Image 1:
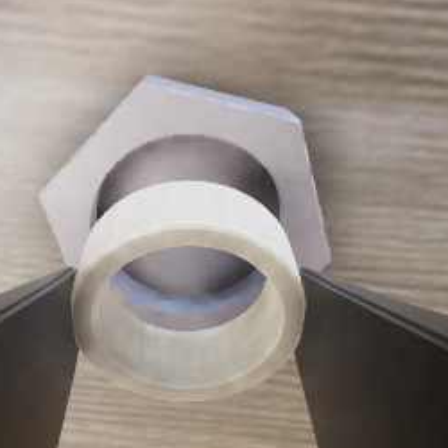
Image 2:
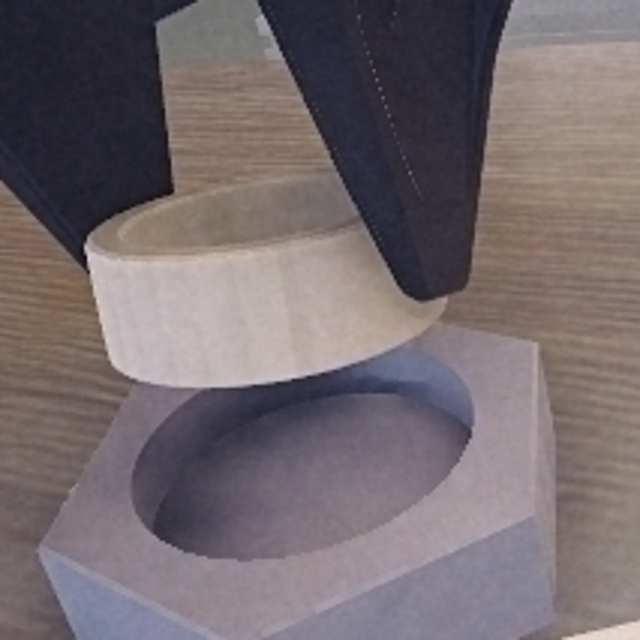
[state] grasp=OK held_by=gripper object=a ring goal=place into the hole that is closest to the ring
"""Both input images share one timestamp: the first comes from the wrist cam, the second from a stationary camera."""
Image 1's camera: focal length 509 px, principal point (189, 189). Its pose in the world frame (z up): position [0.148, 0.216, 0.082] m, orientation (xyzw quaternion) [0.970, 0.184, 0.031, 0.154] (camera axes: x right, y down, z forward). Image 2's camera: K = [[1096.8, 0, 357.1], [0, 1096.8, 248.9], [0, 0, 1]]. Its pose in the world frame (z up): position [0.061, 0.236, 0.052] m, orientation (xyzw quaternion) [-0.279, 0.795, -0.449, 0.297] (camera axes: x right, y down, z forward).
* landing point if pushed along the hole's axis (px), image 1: (187, 239)
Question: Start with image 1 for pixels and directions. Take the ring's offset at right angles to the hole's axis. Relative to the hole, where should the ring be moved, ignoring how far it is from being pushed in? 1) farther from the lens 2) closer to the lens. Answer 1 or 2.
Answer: 2
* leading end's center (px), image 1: (187, 271)
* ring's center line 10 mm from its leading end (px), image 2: (265, 243)
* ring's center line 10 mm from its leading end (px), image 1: (187, 305)
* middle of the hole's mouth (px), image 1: (188, 229)
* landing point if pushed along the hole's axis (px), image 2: (310, 426)
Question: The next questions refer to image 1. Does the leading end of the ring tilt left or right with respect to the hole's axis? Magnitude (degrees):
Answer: left, 1 deg
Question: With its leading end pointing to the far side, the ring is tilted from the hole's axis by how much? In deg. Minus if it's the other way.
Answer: -11
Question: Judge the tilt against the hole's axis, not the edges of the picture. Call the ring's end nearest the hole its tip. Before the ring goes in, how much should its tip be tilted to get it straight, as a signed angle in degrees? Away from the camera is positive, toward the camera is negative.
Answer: +11°
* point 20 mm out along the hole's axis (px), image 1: (188, 269)
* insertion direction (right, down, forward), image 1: [0.00, -0.31, 0.95]
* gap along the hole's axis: 16.4 mm
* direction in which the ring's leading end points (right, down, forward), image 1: [-0.01, -0.49, 0.87]
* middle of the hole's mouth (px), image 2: (300, 437)
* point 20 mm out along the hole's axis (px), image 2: (261, 304)
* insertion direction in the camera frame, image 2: [0.22, 0.88, 0.42]
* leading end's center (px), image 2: (279, 320)
